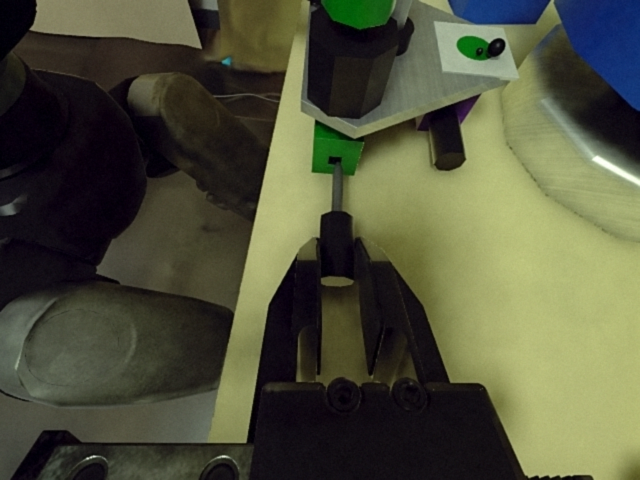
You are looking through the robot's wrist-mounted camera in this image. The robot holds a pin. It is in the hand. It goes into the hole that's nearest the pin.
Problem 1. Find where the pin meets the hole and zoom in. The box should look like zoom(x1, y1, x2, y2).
zoom(290, 130, 390, 230)
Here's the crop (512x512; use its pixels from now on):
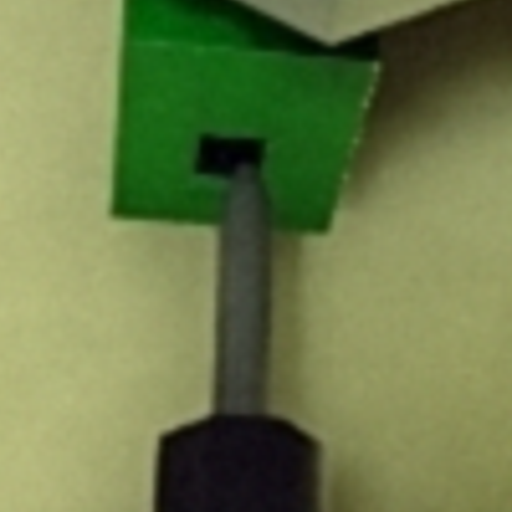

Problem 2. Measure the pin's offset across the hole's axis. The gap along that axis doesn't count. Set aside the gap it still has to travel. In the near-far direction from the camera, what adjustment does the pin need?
Move it farther from the camera.

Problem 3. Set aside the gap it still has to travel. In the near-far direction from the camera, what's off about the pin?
It's too near the camera.

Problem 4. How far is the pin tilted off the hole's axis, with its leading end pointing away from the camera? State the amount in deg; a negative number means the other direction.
0

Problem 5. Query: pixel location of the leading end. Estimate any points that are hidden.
[247, 168]

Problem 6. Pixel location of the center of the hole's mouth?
[230, 162]

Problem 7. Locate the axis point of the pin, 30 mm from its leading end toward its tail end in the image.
[239, 461]

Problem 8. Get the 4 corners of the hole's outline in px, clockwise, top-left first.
[200, 137], [267, 142], [260, 185], [195, 181]

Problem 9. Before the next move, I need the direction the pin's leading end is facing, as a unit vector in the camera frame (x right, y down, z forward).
[0.05, -0.92, 0.40]

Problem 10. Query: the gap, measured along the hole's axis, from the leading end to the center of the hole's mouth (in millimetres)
3 mm

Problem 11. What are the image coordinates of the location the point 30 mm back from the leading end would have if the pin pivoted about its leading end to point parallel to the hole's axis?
[236, 460]

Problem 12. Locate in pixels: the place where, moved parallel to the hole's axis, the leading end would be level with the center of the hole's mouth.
[248, 144]
